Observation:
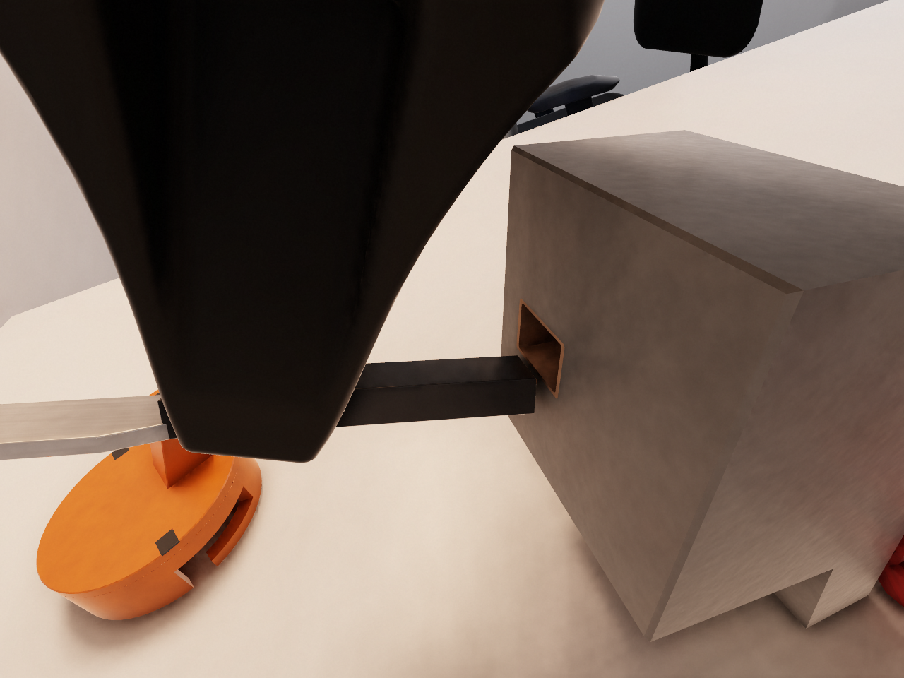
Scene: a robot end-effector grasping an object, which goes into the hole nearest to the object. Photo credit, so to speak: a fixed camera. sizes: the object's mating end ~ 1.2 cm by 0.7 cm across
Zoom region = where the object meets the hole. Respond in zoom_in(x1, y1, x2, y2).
zoom_in(240, 140, 590, 490)
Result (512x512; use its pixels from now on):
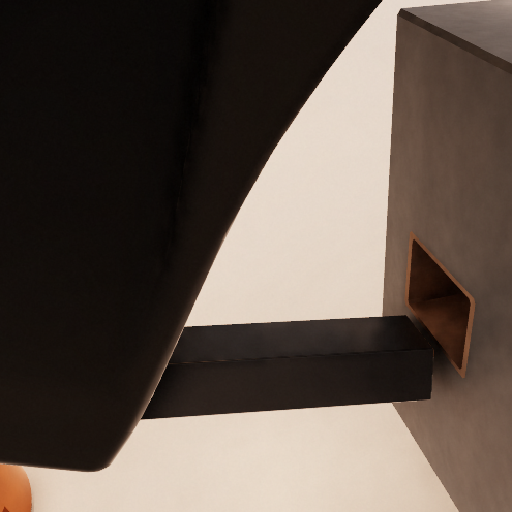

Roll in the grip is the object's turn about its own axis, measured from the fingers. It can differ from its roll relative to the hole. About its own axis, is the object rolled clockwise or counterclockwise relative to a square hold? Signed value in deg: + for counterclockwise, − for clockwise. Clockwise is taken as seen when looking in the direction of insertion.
10

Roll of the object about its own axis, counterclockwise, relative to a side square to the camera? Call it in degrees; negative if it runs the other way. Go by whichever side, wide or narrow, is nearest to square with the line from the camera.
-24

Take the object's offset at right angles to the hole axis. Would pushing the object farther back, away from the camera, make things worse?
Yes

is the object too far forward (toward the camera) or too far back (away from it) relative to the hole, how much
too far back, 5.2 mm

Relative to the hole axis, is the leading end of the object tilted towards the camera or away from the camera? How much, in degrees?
Towards, 6°

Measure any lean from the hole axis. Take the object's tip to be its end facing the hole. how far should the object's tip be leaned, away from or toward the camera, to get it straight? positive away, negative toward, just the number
+6°

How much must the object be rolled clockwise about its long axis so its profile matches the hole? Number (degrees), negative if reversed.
15

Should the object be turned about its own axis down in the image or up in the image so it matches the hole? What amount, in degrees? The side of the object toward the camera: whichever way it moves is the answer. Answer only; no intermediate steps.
Down, 15°

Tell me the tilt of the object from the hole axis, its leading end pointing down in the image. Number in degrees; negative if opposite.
9

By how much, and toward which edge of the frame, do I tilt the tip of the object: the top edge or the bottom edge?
9° toward the top edge
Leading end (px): (419, 355)
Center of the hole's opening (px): (436, 301)
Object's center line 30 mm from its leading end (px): (183, 369)
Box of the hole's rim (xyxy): [407, 237, 470, 371]
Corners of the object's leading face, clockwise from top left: (407, 314), (435, 348), (432, 401), (405, 361)
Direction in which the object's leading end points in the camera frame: [0.99, -0.05, 0.14]
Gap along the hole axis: 1.7 mm
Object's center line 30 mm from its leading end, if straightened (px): (187, 407)
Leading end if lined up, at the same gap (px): (423, 304)
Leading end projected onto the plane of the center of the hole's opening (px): (430, 352)
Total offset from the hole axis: 8.0 mm
